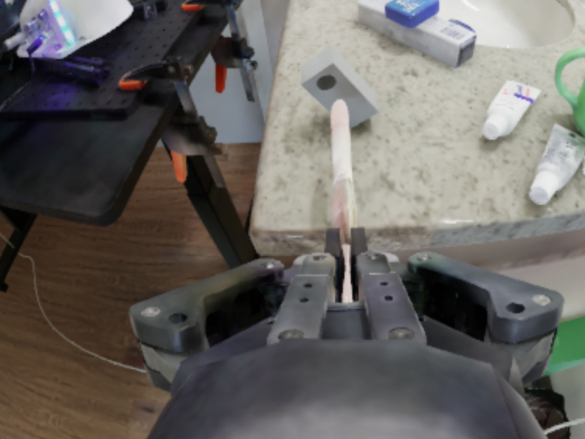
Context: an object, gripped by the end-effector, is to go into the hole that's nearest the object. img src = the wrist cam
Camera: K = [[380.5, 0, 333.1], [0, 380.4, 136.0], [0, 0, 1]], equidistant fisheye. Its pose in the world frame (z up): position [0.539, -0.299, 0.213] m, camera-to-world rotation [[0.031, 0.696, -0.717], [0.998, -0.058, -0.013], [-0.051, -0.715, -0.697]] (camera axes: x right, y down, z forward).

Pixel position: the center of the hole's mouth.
[326, 82]
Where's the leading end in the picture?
[339, 102]
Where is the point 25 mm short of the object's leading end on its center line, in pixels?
[340, 125]
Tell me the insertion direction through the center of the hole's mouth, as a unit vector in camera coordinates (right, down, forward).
[-0.03, -0.70, 0.72]
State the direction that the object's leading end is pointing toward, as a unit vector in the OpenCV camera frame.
[-0.02, -0.67, 0.75]
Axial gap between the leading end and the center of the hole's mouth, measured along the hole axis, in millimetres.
18.2 mm
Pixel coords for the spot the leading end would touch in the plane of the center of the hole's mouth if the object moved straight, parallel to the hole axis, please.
[337, 87]
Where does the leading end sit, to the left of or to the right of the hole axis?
Right
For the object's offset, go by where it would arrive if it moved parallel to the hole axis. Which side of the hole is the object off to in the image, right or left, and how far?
Right, 8.3 mm
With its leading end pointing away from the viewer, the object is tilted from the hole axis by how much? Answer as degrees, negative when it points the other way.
+2
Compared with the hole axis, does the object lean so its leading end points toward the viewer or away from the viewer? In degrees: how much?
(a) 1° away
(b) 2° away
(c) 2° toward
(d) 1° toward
b
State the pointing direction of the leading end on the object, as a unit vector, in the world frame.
[-1.00, 0.01, -0.04]
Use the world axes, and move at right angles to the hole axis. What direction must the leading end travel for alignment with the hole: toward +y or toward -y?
-y
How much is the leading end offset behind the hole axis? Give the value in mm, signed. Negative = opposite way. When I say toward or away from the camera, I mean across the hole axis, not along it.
+4.5
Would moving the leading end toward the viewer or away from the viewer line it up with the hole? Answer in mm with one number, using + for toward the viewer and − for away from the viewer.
+4.5
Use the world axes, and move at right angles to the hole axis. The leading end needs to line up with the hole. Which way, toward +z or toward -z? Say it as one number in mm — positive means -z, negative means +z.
-4.7
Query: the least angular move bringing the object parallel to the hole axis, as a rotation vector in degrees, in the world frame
[0, 2, 1]
